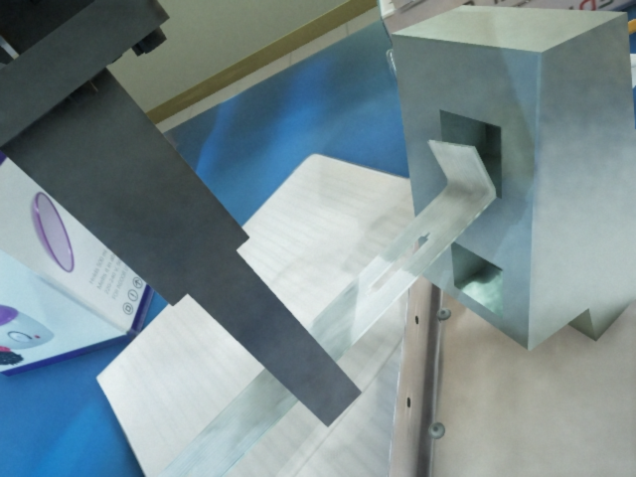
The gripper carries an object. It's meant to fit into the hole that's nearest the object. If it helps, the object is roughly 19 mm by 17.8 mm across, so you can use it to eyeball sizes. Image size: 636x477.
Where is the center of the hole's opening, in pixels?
[470, 153]
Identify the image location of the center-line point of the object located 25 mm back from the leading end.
[403, 225]
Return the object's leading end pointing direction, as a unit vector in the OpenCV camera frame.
[0.71, -0.69, 0.16]
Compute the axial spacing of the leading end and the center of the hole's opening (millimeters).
7.5 mm
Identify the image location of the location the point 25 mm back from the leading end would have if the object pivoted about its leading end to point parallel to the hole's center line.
[394, 203]
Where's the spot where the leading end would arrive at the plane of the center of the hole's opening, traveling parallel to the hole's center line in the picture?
[481, 156]
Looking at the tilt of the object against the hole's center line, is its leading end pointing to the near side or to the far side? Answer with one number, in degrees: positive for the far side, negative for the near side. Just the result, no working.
-8
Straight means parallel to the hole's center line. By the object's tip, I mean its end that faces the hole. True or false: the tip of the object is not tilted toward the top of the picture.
False
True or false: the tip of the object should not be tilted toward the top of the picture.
True
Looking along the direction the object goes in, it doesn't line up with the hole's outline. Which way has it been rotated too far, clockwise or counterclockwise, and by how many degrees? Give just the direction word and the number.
counterclockwise 9
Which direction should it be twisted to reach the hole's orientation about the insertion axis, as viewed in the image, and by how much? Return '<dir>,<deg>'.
clockwise,9
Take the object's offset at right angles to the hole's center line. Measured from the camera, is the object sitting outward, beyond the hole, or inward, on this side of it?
Inward
